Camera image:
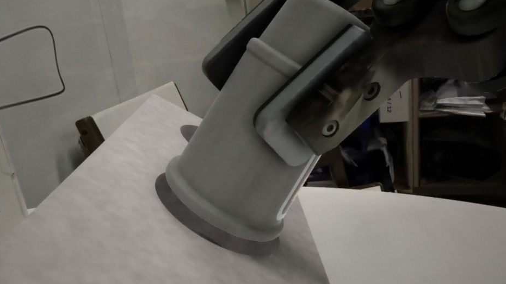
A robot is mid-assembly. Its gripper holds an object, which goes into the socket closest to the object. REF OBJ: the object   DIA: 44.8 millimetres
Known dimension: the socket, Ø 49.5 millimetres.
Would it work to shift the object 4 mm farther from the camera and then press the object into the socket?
Yes. It's already straight, so go ahead.
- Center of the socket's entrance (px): (219,209)
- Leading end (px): (223,200)
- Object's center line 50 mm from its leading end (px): (299,71)
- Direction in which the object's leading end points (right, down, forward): [-0.48, 0.82, 0.30]
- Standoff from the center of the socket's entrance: 5 mm
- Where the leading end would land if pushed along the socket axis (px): (216,212)
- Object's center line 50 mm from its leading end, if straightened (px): (298,70)
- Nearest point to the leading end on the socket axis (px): (226,197)
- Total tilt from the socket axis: 0.9 deg
